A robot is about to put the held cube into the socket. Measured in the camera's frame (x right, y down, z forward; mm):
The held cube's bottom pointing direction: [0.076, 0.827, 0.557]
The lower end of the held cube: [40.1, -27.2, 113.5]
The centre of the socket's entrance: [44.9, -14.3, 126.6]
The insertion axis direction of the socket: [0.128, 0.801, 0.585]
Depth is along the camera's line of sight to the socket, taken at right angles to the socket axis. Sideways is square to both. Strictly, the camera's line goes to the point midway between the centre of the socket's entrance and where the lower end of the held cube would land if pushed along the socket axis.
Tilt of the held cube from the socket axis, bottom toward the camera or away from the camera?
toward
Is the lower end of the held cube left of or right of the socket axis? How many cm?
0.1 cm left
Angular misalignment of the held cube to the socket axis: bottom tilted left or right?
left
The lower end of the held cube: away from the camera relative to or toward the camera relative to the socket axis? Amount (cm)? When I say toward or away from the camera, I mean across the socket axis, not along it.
0.4 cm toward
